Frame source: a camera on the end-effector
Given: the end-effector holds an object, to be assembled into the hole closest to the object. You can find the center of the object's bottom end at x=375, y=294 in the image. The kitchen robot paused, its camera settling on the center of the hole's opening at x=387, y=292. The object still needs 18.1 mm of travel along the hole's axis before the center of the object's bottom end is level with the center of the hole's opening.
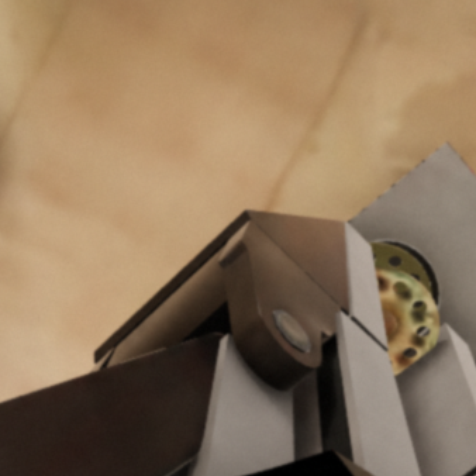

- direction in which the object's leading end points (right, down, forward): [0.05, -0.36, 0.93]
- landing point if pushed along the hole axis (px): x=377, y=292
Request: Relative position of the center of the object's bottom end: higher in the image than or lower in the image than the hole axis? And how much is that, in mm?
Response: 0.2 mm higher
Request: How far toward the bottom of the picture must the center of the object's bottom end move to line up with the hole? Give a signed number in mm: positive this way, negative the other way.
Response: 0.2
